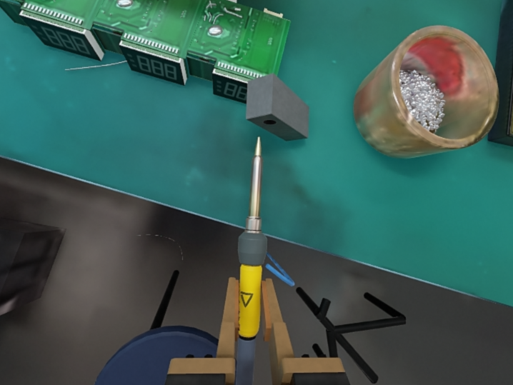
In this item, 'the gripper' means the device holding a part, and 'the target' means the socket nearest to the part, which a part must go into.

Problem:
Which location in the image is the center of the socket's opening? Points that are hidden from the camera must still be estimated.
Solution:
(269, 122)

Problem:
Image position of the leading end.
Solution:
(258, 136)

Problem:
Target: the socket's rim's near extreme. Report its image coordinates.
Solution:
(270, 119)

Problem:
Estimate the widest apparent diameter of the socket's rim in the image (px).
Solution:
13 px

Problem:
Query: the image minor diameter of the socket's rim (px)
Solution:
5 px

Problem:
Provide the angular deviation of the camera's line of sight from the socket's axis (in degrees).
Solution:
70 deg

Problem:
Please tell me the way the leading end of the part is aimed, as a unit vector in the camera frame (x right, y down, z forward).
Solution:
[0.06, -1.00, 0.07]

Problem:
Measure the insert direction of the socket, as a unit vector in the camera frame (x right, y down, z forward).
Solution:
[0.04, -1.00, 0.07]

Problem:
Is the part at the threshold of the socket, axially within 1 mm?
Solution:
no

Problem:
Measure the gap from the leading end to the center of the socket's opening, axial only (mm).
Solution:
10.5 mm

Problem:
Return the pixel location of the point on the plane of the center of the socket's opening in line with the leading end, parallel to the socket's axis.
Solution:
(259, 122)

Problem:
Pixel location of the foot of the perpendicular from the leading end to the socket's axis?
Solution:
(269, 136)

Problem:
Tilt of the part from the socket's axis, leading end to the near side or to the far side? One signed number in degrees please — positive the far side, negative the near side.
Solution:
0

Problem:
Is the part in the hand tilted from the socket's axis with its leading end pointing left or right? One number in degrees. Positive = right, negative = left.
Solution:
+1

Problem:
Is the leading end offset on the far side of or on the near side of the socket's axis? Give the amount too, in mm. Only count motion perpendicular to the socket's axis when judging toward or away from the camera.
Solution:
far side, 0.3 mm

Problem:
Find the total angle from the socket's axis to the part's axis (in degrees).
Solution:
1 deg
